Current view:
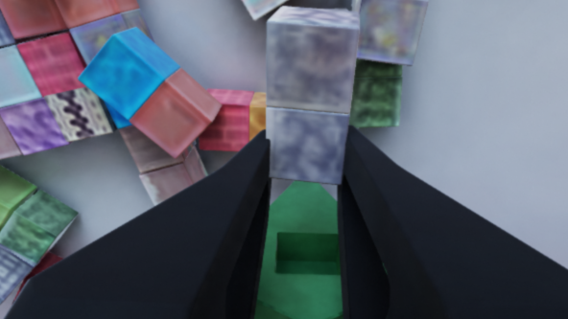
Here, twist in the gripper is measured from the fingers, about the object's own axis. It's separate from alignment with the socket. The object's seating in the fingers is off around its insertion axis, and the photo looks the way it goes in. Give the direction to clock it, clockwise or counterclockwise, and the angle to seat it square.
counterclockwise, 6°

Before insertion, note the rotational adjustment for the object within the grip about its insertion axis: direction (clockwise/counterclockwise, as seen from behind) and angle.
Counterclockwise, 6°

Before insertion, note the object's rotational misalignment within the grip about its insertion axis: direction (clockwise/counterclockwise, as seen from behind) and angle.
Clockwise, 6°

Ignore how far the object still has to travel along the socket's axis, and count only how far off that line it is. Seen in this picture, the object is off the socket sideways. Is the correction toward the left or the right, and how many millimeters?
Toward the right, 2 mm

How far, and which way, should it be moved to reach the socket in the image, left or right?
2 mm right

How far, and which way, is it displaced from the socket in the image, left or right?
2 mm left

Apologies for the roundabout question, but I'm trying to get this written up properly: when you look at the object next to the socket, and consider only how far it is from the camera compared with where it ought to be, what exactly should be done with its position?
Move it farther from the camera

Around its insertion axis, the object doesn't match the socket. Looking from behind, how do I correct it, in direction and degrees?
Counter-clockwise by 7°

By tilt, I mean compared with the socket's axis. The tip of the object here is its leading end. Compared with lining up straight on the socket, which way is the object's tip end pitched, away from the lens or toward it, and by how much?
Away from the lens, 5°

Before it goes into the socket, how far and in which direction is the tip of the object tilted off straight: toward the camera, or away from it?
5° away from the camera

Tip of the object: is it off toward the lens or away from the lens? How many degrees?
Away from the lens, 5°
